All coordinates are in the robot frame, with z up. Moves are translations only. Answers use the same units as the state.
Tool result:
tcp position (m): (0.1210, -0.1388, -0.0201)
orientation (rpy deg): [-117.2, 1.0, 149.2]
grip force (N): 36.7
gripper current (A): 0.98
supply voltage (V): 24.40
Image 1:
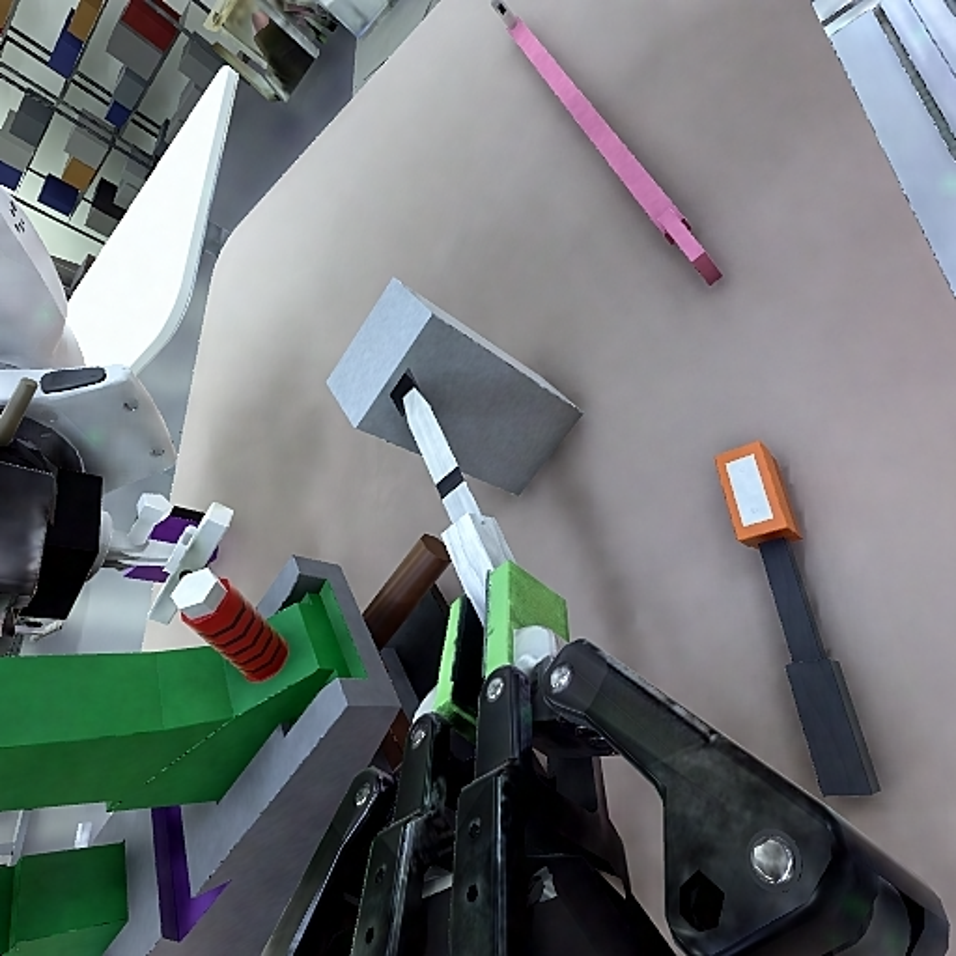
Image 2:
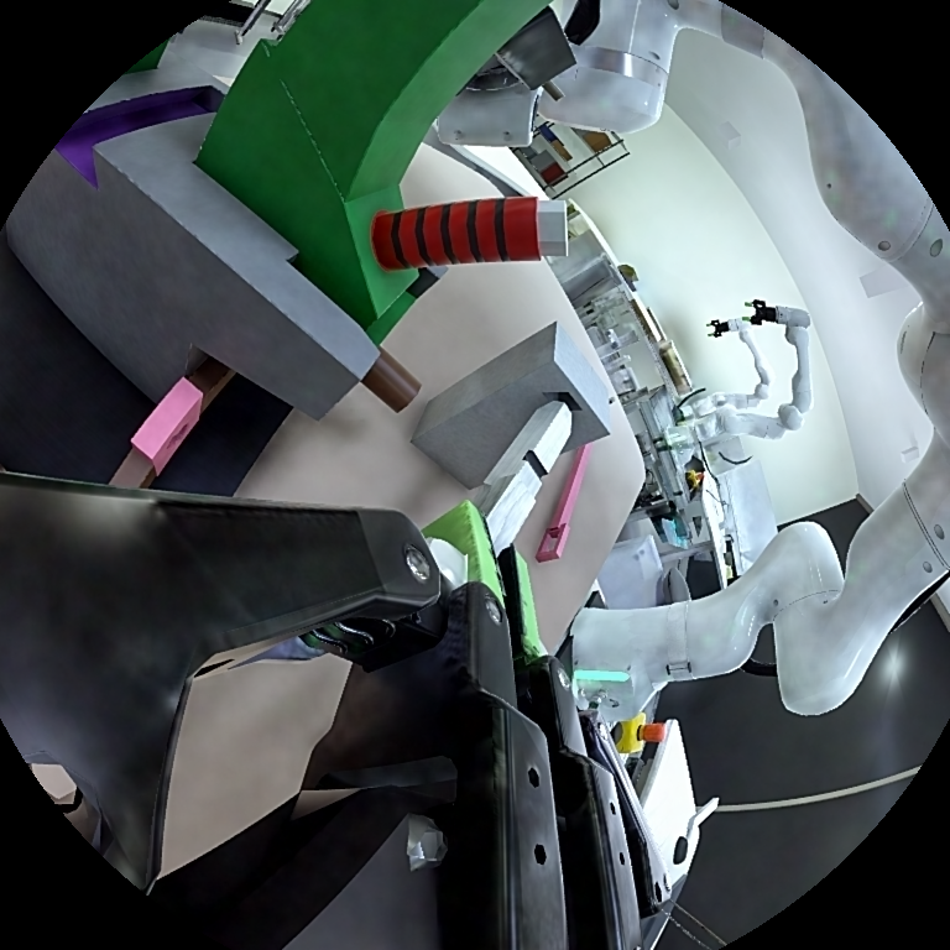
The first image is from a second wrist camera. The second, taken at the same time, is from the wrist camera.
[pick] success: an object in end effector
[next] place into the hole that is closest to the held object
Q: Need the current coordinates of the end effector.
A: (0.1210, -0.1388, -0.0201)
